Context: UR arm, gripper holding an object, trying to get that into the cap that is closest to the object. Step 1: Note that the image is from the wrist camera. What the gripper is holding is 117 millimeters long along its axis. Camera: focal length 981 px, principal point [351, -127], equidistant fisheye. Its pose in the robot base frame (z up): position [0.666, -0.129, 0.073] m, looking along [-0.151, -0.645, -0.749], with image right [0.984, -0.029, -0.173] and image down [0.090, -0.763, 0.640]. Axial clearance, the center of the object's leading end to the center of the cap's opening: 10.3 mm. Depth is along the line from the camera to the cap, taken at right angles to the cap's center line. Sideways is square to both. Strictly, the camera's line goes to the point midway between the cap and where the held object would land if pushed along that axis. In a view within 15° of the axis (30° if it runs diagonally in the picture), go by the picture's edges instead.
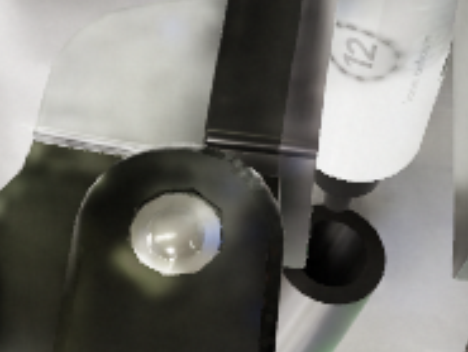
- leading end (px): [335, 205]
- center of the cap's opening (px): [331, 253]
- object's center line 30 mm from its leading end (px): [367, 79]
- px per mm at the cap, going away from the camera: 6.1
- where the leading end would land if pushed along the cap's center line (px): [317, 237]
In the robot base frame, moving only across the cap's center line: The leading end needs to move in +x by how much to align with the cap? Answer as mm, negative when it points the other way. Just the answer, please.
2
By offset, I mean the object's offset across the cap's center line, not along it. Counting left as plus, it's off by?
3 mm
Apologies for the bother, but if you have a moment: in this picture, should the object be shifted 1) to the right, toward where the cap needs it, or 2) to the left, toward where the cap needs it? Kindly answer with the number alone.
1
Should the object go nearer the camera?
Yes
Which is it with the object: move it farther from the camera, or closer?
Move it closer to the camera, 1 mm.
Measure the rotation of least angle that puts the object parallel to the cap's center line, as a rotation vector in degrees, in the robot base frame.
[-1, 0, -8]
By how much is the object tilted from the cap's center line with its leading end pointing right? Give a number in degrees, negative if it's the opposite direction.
7
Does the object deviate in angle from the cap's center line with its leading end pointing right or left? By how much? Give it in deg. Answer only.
right, 7 degrees
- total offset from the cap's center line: 3 mm
